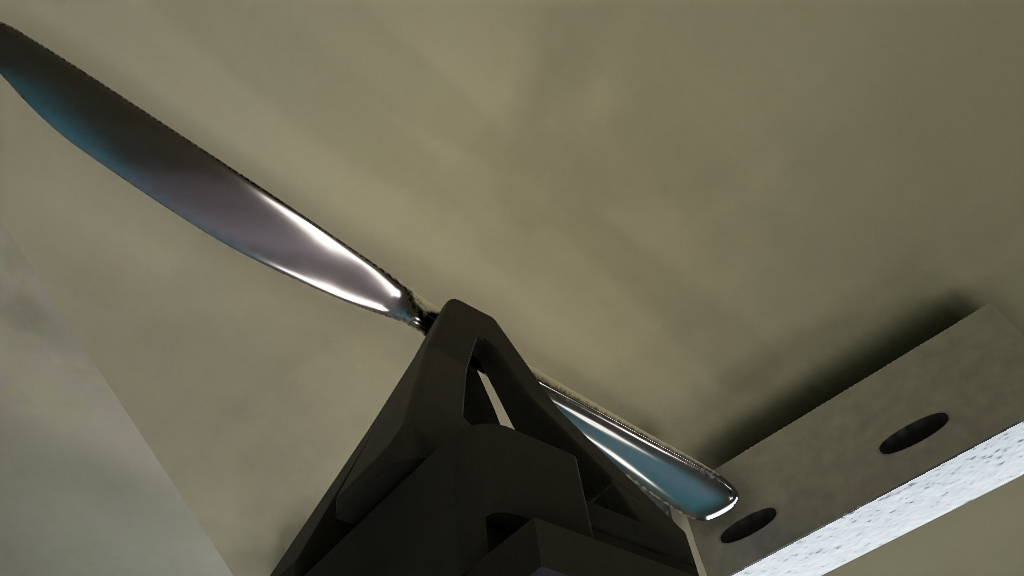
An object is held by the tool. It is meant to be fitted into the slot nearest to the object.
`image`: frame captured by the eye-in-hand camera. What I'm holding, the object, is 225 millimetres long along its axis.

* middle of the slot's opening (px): (747,525)
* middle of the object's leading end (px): (725,510)
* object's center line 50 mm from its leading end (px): (602,431)
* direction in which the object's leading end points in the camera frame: [0.79, 0.54, 0.30]

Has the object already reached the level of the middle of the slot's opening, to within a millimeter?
no
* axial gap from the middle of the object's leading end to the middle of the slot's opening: 5 mm
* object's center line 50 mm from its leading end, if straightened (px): (624,446)
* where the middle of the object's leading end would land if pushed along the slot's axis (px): (734,516)
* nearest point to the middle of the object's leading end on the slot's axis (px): (738,519)

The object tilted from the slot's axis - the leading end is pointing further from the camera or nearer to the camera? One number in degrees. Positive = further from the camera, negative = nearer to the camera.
-13

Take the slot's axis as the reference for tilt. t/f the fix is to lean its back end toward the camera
true

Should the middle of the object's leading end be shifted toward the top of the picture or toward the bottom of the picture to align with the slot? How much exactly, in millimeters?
0 mm

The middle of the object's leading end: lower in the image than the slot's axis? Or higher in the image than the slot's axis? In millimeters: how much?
0 mm

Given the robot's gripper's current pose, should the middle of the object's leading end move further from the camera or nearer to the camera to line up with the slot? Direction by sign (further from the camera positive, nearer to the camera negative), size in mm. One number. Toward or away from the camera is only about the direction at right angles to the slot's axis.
-6

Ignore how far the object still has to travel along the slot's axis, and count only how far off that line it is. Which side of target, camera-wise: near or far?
Far.

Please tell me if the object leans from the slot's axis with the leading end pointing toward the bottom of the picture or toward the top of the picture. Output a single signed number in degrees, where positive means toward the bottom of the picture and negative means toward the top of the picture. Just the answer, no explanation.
0
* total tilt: 13°
